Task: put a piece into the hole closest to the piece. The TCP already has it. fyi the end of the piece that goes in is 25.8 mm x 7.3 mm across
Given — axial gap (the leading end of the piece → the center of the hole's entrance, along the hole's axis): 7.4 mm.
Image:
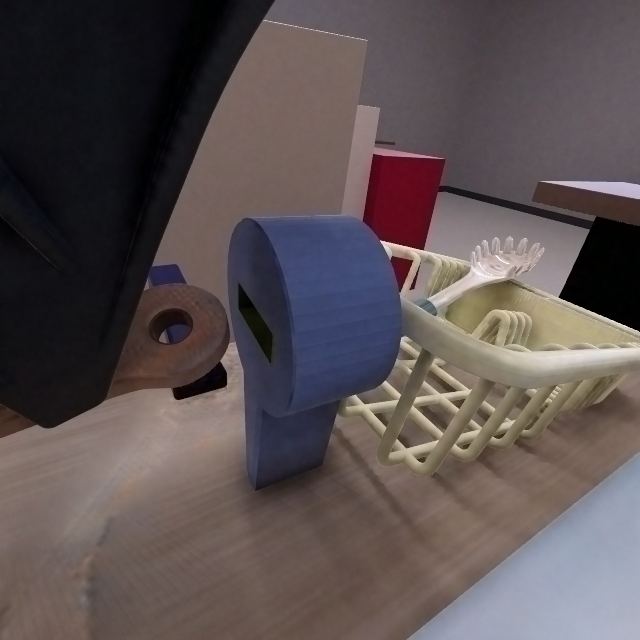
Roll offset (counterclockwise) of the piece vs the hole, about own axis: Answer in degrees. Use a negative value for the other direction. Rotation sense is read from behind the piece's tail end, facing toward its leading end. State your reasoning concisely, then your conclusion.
Across its leading end, its midline runs from (218, 298) to (234, 333)
Matched to the hole, that would run from (220, 304) to (232, 327)
So it's rolled about 23° clockwise
=> -23

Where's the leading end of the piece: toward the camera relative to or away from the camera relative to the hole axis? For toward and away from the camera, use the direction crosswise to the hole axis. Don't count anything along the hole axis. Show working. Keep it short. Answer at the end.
Leading end at (226, 315), hole at (253, 320)
Gap along the axis ≈ 7.4 mm
Pushed straight in, it lands at (253, 311)
Its miss has a component of 1.7 px toward the camera
Scale that way ≈ 1.05 px/mm
Offset = 1.7 / 1.05 = 1.6 mm
=> toward

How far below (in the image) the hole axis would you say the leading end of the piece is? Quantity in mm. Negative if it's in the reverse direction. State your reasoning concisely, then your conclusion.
Leading end at (226, 315), hole at (253, 320)
Gap along the axis ≈ 7.4 mm
Pushed straight in, it lands at (253, 311)
Its miss has a component of 8.5 px up in the image
Scale that way ≈ 3.71 px/mm
Offset = 8.5 / 3.71 = 2.3 mm
=> -2.3

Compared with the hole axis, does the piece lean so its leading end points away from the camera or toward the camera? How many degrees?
toward, 7 degrees

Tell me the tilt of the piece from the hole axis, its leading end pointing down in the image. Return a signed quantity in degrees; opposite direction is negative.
-10
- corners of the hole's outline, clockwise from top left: (238, 281), (272, 334), (270, 364), (238, 308)
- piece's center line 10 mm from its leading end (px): (187, 328)
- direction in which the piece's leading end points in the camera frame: [0.88, -0.33, 0.33]
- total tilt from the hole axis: 12 degrees
